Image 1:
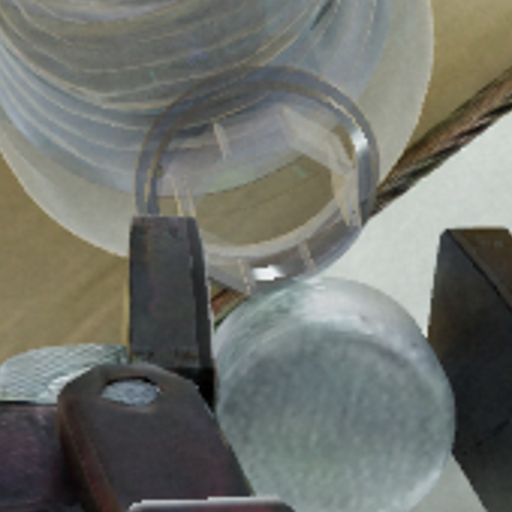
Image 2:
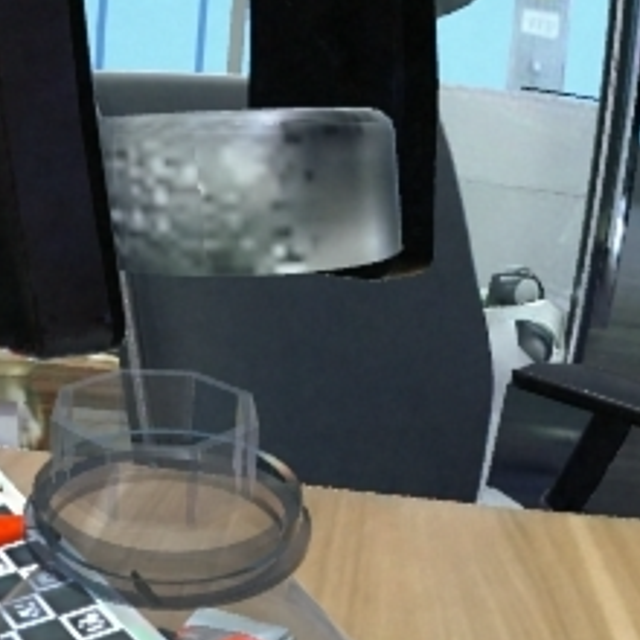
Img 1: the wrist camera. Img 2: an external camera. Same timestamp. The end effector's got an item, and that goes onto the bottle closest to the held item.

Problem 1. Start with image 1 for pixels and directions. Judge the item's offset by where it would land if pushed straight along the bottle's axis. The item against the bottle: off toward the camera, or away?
away
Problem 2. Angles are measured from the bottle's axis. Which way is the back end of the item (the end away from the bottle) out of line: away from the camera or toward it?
Toward it
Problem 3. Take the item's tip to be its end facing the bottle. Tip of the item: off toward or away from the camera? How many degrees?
Away, 7°
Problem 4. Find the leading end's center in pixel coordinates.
(315, 385)
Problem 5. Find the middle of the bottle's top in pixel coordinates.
(271, 218)
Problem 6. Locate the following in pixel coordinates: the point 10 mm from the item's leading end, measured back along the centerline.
(333, 436)
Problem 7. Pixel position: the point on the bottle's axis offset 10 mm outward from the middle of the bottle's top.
(289, 266)
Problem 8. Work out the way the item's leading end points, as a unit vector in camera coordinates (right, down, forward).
[-0.07, -0.39, 0.92]
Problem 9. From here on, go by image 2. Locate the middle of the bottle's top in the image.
(154, 406)
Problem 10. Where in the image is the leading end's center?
(244, 246)
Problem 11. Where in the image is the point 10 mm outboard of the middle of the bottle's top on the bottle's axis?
(157, 308)
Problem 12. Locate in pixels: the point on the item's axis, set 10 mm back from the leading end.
(240, 127)
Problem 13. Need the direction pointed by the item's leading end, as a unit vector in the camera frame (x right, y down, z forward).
[0.03, 0.95, 0.31]
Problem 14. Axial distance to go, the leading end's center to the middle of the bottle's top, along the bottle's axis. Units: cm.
1.8 cm
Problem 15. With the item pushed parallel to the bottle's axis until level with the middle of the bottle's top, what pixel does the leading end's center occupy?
(230, 441)
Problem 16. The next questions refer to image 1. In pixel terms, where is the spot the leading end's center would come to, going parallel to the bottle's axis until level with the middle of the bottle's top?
(281, 292)
